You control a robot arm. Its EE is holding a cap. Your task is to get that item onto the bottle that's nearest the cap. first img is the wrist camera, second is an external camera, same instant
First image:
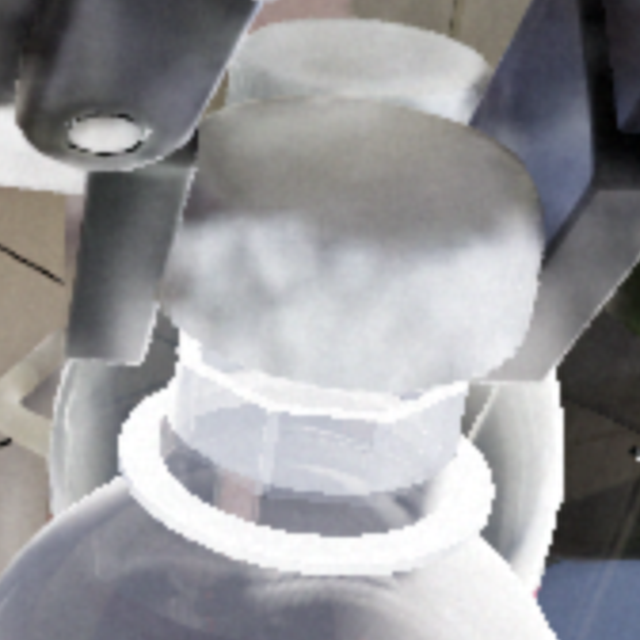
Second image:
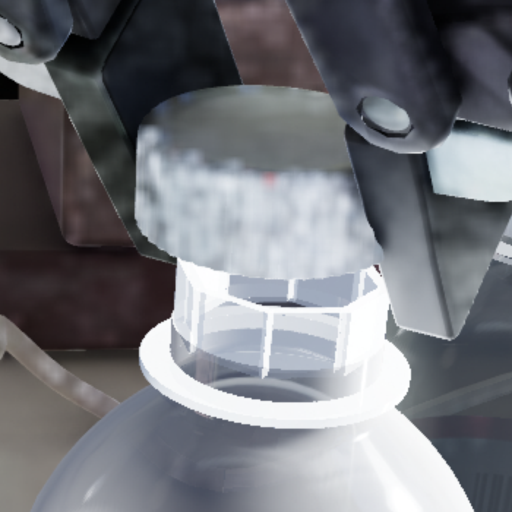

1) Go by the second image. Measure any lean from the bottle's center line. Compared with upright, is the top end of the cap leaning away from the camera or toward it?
toward

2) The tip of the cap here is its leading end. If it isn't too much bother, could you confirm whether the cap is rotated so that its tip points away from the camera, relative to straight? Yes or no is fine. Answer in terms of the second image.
Yes

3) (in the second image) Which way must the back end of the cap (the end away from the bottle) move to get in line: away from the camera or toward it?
Away from the camera

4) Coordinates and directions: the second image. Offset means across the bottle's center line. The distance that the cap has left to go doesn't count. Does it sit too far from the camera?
No.

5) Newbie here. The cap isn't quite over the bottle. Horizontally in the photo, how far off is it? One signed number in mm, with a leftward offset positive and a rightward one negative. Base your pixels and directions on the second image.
+1.9 mm
